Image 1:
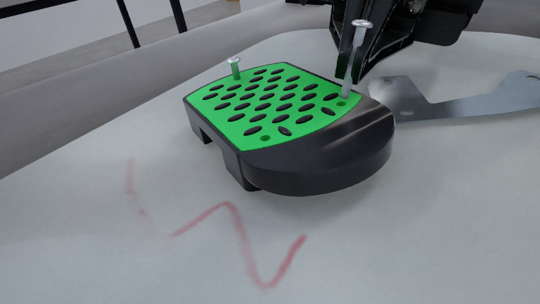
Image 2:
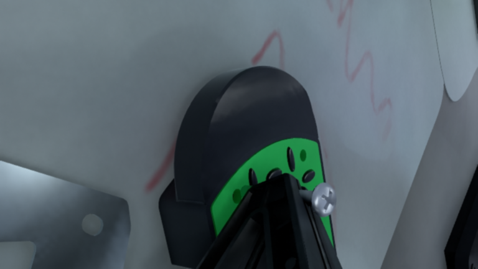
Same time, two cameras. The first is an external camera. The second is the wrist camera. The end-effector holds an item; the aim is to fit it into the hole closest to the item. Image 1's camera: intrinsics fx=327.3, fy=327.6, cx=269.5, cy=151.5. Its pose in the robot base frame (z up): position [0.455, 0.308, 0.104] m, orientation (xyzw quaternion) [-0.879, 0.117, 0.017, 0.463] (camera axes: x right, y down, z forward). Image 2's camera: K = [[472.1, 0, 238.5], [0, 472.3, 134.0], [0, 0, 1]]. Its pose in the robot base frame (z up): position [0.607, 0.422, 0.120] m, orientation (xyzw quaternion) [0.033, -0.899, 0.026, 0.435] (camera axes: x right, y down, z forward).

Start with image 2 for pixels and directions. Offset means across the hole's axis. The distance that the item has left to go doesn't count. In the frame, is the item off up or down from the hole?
up
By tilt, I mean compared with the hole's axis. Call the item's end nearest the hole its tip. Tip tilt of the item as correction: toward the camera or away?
As correction, the tip should be tilted 15° toward the camera.
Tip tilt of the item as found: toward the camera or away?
As found, the tip is tilted 15° away from the camera.
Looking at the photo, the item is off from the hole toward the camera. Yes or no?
Yes
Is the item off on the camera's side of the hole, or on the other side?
the camera's side
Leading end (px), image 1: (343,97)
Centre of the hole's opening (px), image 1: (341,103)
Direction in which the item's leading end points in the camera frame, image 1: [-0.11, 0.84, 0.53]
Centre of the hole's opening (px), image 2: (237,196)
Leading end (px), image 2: (245,191)
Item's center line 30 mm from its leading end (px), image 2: (325,200)
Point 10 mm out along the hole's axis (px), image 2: (265,198)
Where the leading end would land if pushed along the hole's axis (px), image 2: (235,191)
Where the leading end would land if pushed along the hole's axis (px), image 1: (344,105)
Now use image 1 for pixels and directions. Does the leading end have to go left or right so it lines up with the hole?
Left
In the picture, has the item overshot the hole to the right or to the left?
It has overshot to the right.
